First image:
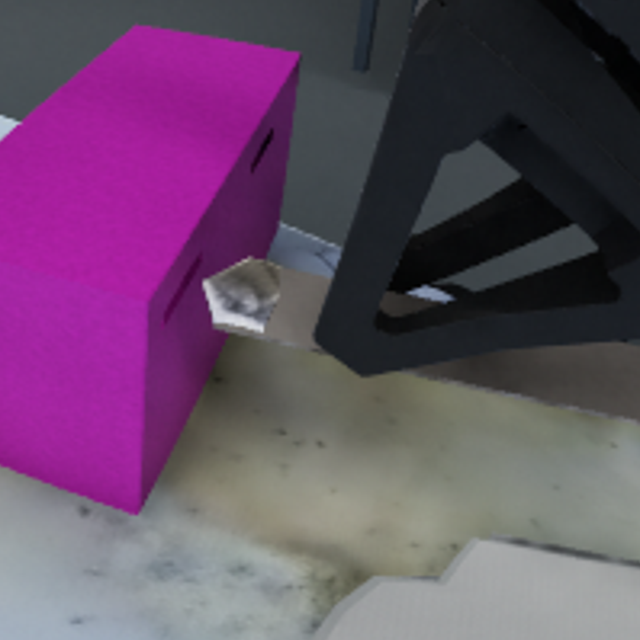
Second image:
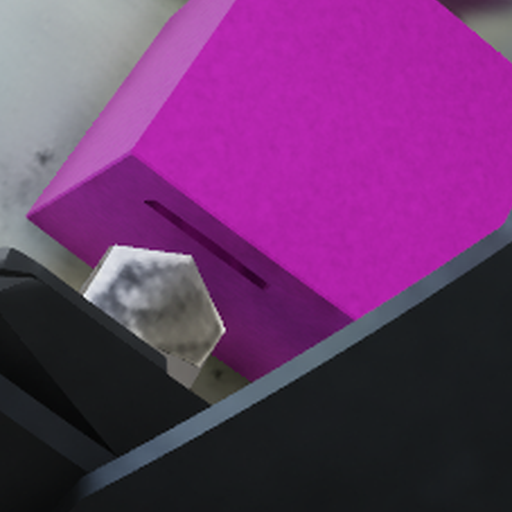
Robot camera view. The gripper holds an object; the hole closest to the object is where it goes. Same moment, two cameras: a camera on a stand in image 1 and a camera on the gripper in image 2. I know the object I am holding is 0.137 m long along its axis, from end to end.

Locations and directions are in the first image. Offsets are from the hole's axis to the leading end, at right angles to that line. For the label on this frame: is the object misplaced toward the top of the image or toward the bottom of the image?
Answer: Top

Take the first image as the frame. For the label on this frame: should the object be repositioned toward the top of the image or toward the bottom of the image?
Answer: Bottom

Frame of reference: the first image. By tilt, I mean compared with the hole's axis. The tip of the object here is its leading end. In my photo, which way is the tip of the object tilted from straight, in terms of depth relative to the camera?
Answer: Away from the camera

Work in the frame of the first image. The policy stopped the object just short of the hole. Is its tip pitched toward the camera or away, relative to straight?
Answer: Its tip is pitched away from the camera.

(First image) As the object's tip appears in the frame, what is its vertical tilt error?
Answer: Tip tilted down

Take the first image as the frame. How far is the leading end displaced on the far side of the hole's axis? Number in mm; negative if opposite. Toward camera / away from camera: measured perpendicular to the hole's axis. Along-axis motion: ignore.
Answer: -5.6

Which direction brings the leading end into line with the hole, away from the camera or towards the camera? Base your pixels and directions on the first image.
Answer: Away
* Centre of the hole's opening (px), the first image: [183, 286]
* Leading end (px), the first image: [202, 284]
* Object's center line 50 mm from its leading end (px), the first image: [421, 333]
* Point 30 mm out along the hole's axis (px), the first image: [306, 320]
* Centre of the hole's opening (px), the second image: [209, 245]
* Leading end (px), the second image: [188, 256]
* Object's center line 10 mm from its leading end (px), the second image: [159, 303]
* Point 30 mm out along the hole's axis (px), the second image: [118, 384]
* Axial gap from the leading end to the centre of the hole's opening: 5.6 mm
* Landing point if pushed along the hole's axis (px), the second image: [205, 230]
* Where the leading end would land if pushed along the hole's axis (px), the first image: [179, 278]
